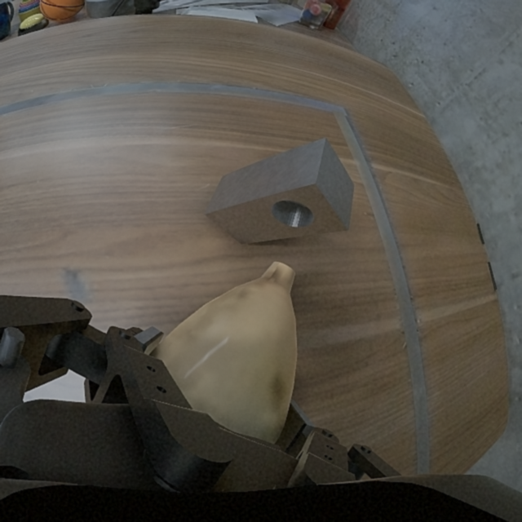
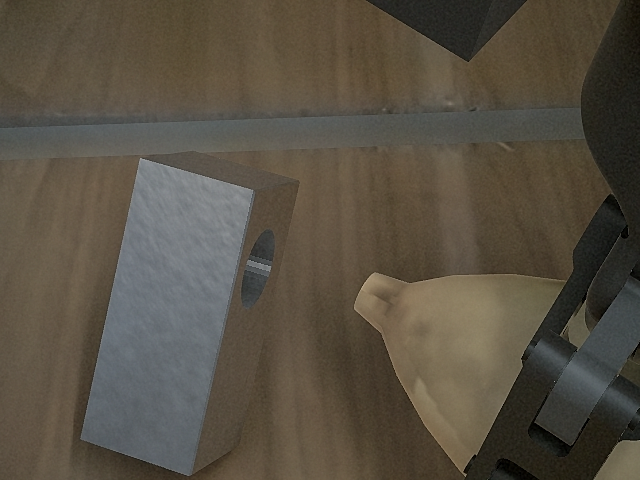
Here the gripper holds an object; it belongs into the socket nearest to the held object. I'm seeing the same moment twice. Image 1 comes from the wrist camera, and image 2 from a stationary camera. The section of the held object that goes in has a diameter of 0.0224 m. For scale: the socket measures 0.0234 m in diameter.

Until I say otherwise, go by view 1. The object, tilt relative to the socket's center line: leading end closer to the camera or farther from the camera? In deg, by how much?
5 degrees closer
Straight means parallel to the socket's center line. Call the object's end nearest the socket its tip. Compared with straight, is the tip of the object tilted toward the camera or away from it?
The tip is tilted 5° toward the camera.
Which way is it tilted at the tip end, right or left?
right
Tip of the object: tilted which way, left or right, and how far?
12° to the right
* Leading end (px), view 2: [362, 289]
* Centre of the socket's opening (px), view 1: [292, 214]
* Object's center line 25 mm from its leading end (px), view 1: [260, 311]
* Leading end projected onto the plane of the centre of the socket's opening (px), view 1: [298, 217]
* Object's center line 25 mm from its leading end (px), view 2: [439, 333]
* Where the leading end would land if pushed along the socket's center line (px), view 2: [263, 260]
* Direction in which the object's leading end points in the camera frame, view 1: [0.47, -0.83, 0.28]
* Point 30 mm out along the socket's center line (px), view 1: [278, 263]
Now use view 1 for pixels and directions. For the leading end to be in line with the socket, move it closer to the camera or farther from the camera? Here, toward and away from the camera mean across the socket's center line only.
Closer
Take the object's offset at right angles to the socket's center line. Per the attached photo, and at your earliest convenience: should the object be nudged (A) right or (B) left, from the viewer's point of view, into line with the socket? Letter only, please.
B
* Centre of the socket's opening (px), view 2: [258, 268]
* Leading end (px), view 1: [285, 266]
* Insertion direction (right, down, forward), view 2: [-0.92, -0.27, 0.27]
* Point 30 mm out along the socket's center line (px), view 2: [357, 298]
